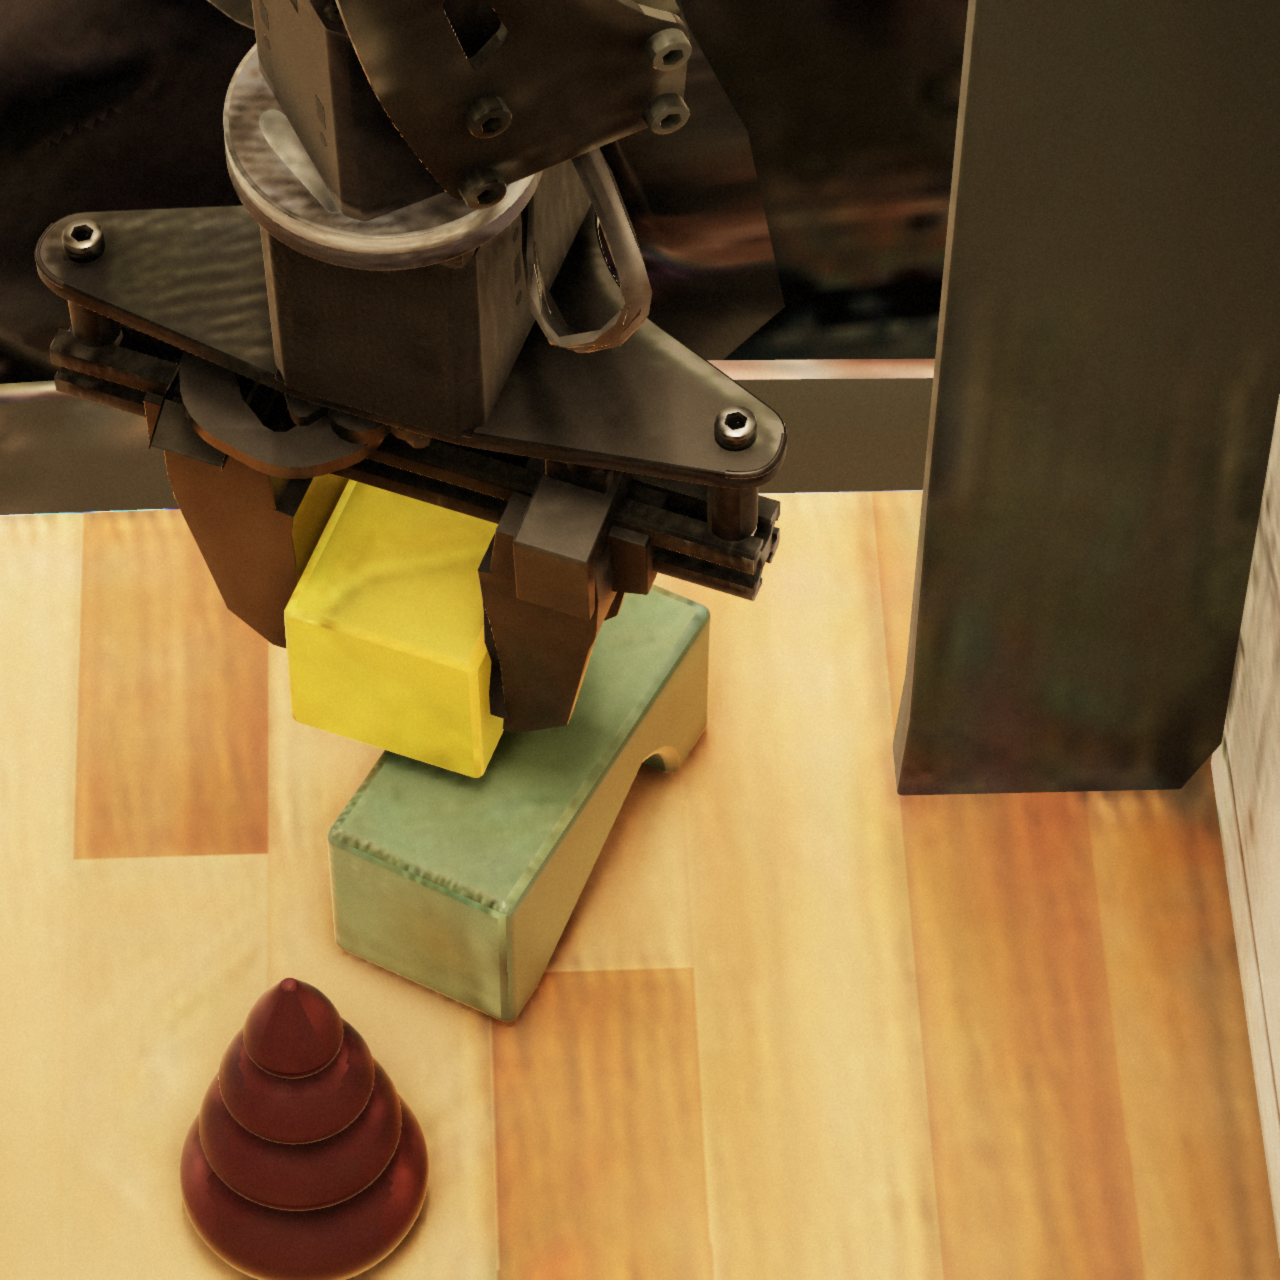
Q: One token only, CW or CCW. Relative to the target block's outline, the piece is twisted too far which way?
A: CCW
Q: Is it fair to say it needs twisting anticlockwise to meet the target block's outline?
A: No
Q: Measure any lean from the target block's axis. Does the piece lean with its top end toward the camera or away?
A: toward
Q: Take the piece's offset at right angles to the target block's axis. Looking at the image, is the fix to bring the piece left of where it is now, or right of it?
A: The fix is to bring it right.
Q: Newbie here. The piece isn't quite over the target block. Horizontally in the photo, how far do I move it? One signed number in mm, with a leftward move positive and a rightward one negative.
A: -13.6 mm
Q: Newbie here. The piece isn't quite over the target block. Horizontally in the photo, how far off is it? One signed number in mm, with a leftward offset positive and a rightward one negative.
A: +13.6 mm
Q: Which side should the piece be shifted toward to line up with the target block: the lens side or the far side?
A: the lens side
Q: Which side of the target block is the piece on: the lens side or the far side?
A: the far side
